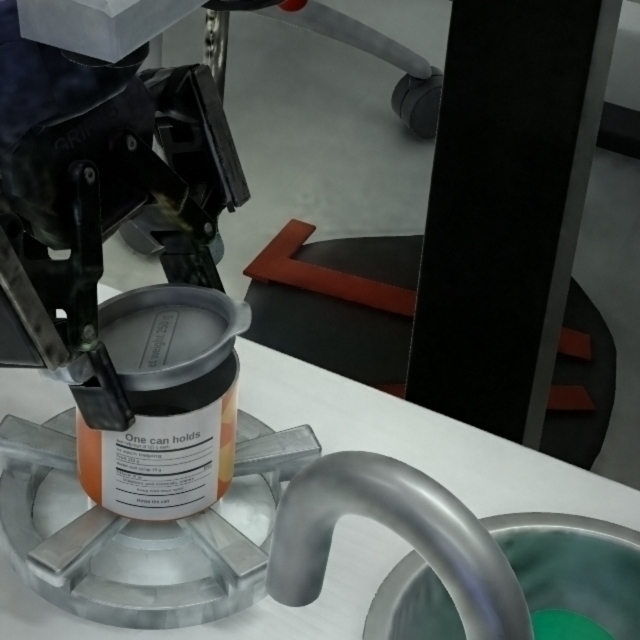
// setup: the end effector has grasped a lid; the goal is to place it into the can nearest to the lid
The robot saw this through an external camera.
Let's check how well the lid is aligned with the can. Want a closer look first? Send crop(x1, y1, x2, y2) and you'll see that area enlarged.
crop(0, 220, 300, 520)
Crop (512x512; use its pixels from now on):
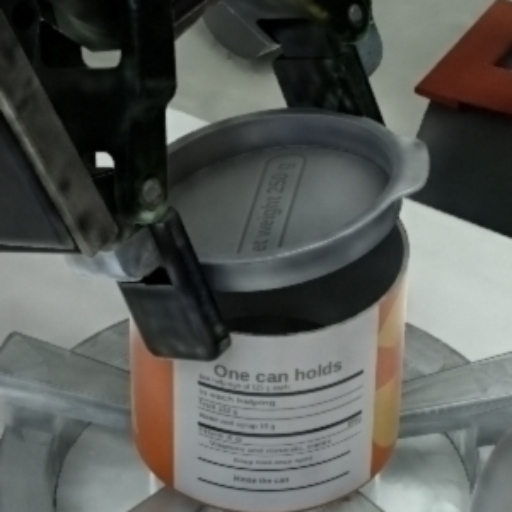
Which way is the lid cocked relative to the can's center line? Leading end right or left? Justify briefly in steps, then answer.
Leading end at (271, 216)
10 mm back along its center line: (264, 179)
If it were straight, that would be at (272, 182)
The difference has a component of 8.4 px left
At about 4.42 px/mm, that's 8.4 / 4.42 = 1.9 mm
Its top leans asin(1.9 / 10) = 11° that way, so its leading end points right
=> right
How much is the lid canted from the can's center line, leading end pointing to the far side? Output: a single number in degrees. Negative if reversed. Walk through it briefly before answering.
Leading end at (271, 216)
10 mm back along its center line: (264, 179)
If it were straight, that would be at (272, 182)
The difference has a component of 3.1 px to the far side
At about 2.7 px/mm, that's 3.1 / 2.7 = 1.1 mm
Its top leans asin(1.1 / 10) = 6° that way, so its leading end points to the near side
=> -6
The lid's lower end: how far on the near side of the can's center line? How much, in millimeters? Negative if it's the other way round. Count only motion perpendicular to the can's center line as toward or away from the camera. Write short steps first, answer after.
Leading end at (271, 216), can at (269, 246)
Gap along the axis ≈ 8.1 mm
Pushed straight in, it lands at (271, 244)
Its miss has a component of 2.5 px to the far side
Scale that way ≈ 2.73 px/mm
Offset = 2.5 / 2.73 = 0.9 mm
=> -0.9
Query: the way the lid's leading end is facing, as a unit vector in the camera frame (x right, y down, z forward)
[0.13, 0.85, 0.52]
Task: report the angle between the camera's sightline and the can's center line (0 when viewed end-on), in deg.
51°
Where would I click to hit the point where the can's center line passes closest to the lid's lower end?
(270, 219)
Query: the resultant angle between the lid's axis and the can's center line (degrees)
13°
